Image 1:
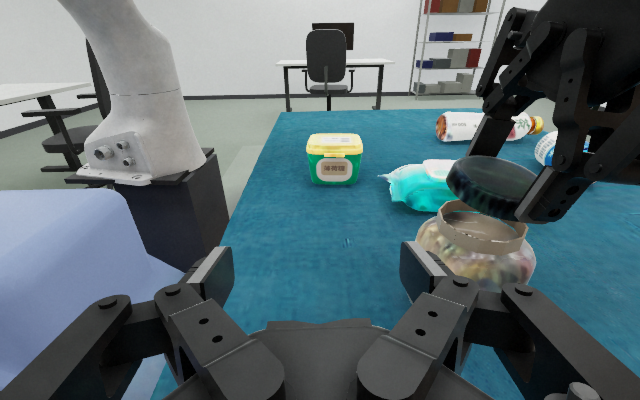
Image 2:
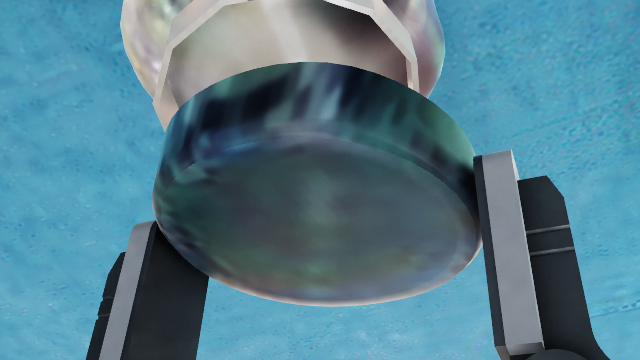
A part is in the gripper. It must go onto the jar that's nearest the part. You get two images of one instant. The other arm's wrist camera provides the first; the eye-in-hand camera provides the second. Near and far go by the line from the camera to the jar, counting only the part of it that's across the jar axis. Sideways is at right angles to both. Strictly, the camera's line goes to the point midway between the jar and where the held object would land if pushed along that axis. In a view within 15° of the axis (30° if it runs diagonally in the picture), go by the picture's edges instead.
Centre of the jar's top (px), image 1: (481, 217)
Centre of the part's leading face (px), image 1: (491, 192)
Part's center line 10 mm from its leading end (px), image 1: (498, 181)
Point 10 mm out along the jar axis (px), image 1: (484, 206)
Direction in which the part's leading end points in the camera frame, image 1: [-0.13, 0.78, 0.61]
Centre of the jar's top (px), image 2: (289, 111)
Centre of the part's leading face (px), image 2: (322, 178)
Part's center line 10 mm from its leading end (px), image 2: (320, 218)
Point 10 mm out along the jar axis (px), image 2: (290, 139)
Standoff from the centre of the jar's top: 19.6 mm
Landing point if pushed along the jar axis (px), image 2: (318, 120)
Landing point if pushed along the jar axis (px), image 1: (484, 214)
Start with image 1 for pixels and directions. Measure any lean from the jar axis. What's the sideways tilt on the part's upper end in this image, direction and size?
Right, 12°
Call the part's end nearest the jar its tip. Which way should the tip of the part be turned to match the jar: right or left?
Right
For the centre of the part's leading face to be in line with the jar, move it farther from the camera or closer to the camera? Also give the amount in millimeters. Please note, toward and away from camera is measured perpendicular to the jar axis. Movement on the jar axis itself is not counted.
7.1 mm closer
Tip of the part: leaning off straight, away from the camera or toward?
Away
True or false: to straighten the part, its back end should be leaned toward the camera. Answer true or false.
false
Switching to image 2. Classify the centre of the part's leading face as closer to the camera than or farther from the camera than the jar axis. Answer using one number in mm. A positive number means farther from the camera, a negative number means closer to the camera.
3.1
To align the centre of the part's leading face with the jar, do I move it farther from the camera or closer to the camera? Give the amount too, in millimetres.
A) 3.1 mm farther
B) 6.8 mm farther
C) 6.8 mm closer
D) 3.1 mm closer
D
